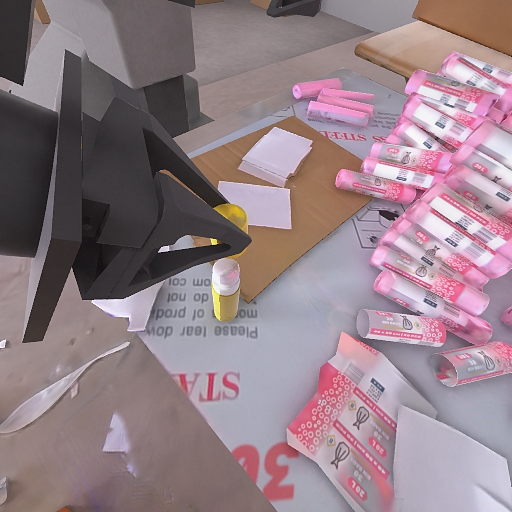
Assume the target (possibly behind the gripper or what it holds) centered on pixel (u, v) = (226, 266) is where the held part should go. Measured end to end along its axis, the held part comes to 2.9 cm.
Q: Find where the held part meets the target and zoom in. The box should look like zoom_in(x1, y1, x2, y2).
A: zoom_in(160, 190, 260, 290)
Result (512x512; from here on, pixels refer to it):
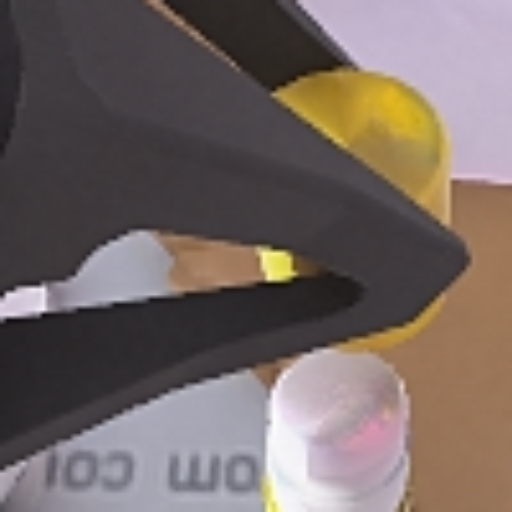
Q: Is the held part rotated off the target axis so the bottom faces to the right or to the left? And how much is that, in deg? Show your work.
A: Bottom at (358, 272)
20 mm back along its center line: (349, 188)
If it were straight, that would be at (361, 182)
The difference has a component of 11.9 px to the left
At about 7.83 px/mm, that's 11.9 / 7.83 = 1.5 mm
Its tail end leans asin(1.5 / 20) = 4° that way, so its bottom points to the right
Answer: 4° right
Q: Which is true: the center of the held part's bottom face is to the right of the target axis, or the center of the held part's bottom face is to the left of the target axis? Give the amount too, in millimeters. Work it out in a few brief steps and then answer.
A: Bottom at (358, 272), target at (339, 391)
Gap along the axis ≈ 15.1 mm
Pushed straight on, it lands at (356, 330)
Its miss has a component of 15.7 px to the right
Scale that way ≈ 6.71 px/mm
Offset = 15.7 / 6.71 = 2.3 mm
Answer: 2.3 mm right
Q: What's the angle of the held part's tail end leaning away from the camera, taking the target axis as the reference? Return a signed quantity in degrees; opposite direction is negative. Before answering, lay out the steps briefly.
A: If it were straight, the held part would be seen about 36° from end-on
It's seen about 33° from end-on
Its tail end leans 36 - 33 = 3° nearer to the camera, so its bottom points further from the camera
Answer: -3
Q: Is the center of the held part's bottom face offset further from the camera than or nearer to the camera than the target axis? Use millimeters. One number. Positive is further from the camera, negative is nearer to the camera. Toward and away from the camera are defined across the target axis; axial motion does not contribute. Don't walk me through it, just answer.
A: 10.7
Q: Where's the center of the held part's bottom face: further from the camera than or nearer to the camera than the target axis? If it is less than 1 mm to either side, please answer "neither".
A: further
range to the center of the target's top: 18.5 cm
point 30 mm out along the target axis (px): (341, 272)
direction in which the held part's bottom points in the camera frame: [-0.03, 0.50, 0.87]
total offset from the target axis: 11.0 mm
